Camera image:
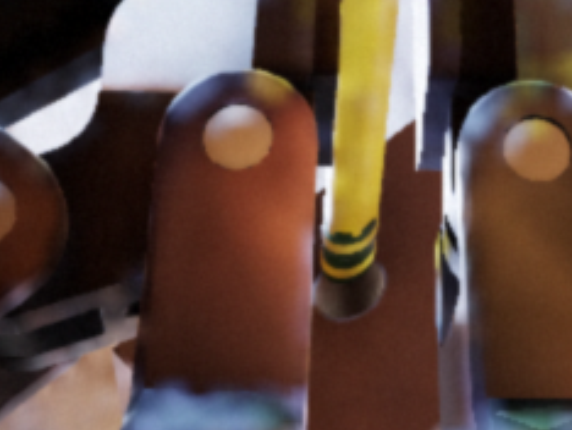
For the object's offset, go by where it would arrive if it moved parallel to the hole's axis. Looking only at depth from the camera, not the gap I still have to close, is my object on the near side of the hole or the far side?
It's on the far side.
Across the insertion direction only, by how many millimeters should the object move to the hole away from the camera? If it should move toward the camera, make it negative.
-1.9 mm
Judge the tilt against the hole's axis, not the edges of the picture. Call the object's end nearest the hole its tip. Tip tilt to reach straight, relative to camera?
3° toward the camera.
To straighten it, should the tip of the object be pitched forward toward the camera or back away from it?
The tip should be pitched forward toward the camera.
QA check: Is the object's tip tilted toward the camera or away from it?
The tip is tilted 3° away from the camera.
